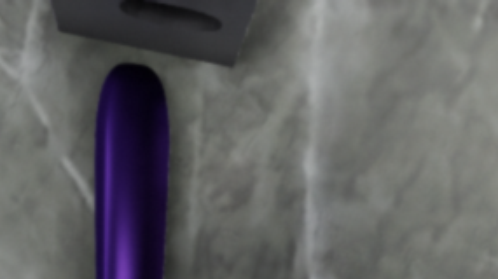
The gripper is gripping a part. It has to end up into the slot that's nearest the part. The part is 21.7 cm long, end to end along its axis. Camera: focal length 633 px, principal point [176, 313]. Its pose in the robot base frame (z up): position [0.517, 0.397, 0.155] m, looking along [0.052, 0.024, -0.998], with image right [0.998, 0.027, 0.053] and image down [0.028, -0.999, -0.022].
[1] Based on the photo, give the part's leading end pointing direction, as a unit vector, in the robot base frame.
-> [0.00, 1.00, 0.01]

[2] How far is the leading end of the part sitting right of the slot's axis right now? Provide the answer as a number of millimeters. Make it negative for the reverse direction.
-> -6

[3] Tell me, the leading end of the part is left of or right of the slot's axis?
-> Left

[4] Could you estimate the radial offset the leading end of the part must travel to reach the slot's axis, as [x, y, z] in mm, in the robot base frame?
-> [7.1, -1.1, 11.7]

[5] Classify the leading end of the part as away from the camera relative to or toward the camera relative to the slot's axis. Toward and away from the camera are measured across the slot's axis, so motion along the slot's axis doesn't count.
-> Away

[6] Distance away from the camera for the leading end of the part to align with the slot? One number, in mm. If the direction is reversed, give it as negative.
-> -12

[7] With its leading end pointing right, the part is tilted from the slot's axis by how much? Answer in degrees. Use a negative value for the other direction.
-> -9

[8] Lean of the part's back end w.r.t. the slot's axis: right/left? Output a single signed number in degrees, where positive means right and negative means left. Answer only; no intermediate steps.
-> +9

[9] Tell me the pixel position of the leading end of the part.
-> [133, 64]

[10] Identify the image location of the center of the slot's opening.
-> [170, 16]

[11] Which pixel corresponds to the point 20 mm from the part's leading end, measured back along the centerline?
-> [130, 149]

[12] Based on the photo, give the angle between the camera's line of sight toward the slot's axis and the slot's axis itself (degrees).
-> 64°

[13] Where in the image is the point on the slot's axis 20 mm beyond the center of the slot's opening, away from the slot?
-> [154, 105]

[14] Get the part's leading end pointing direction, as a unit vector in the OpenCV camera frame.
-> [0.03, -1.00, 0.01]

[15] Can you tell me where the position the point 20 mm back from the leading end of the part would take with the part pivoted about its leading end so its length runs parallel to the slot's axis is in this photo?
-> [117, 148]

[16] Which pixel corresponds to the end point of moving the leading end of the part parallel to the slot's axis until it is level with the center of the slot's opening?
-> [138, 34]
